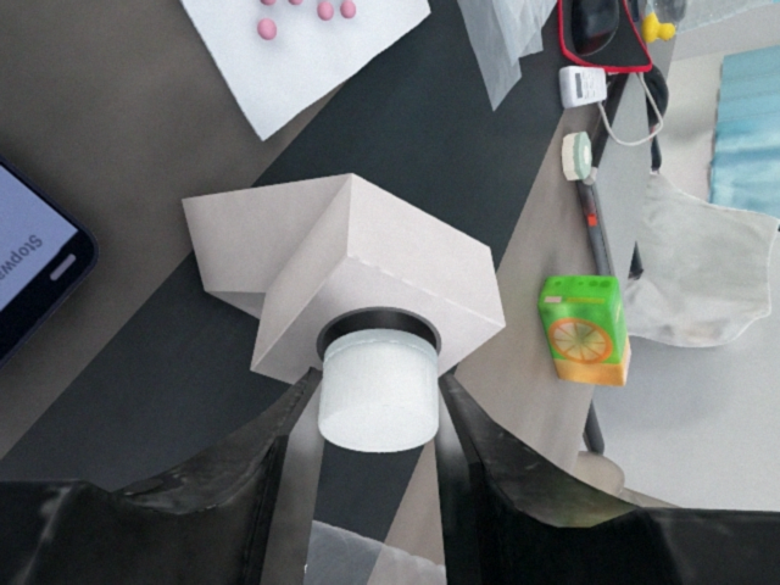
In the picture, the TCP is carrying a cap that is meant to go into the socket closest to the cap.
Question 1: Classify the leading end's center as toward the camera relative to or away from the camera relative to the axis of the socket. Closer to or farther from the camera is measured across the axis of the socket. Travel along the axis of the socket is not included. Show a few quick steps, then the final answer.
Leading end at (380, 360), socket at (378, 347)
Gap along the axis ≈ 3.0 mm
Pushed straight in, it lands at (380, 351)
Its miss has a component of 3.9 px away from the camera
Scale that way ≈ 2.1 px/mm
Offset = 3.9 / 2.1 = 1.9 mm
Answer: Away
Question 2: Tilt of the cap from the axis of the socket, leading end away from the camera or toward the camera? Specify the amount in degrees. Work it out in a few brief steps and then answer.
If it were straight, the cap would be seen about 55° from end-on
It's seen about 60° from end-on
Its tail end leans 60 - 55 = 5° away from the camera, so its leading end points toward the camera
Answer: Toward, 5°
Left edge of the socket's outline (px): (320, 347)
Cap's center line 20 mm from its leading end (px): (378, 428)
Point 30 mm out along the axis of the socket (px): (378, 447)
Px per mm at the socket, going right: 3.5
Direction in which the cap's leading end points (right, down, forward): [0.01, -0.79, 0.61]
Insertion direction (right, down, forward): [-0.01, -0.74, 0.68]
